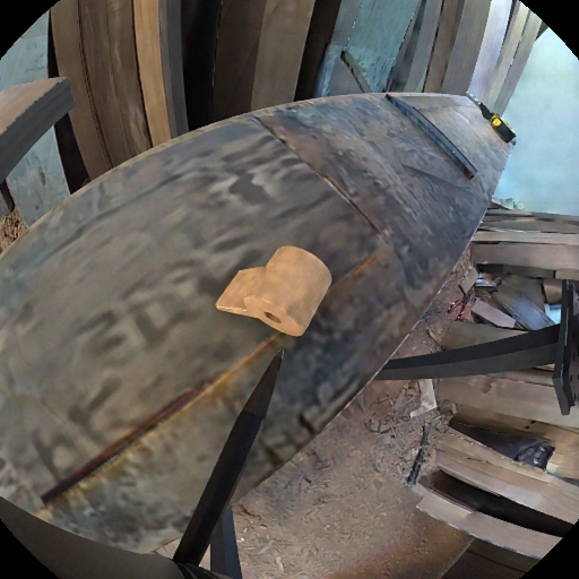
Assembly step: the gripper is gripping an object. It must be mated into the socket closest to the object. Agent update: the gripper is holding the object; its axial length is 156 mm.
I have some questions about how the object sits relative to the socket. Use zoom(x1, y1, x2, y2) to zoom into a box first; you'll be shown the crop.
zoom(200, 300, 340, 440)
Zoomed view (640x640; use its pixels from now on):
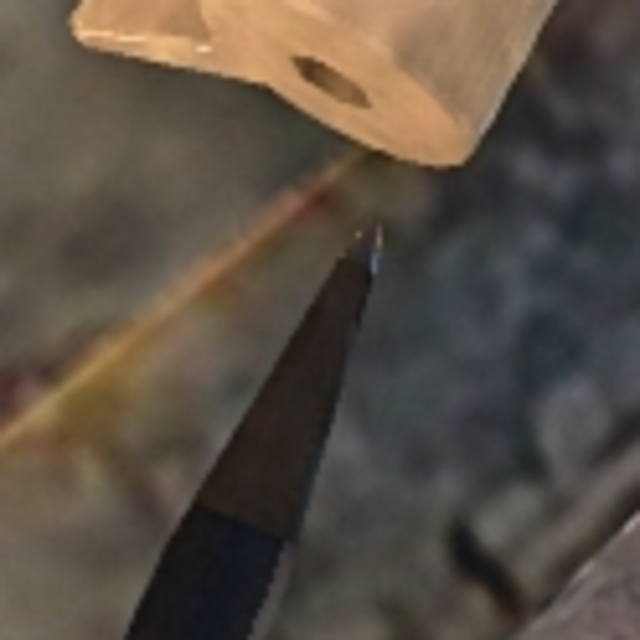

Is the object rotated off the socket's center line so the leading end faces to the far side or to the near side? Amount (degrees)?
far side, 5°

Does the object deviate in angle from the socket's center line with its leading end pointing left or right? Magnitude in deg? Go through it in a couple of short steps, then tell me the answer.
Leading end at x=374, y=223
20 mm back along its center line: x=245, y=521
If it were straight, that would be at x=209, y=502
The difference has a component of 39.2 px right
At about 17.15 px/mm, that's 39.2 / 17.15 = 2.3 mm
Its rear end leans asin(2.3 / 20) = 7° that way, so its leading end points left
Answer: left, 7°
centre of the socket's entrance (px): x=330, y=82
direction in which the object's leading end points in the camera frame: [0.36, -0.80, 0.48]
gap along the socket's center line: 6.5 mm
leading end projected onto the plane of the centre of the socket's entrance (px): x=425, y=136
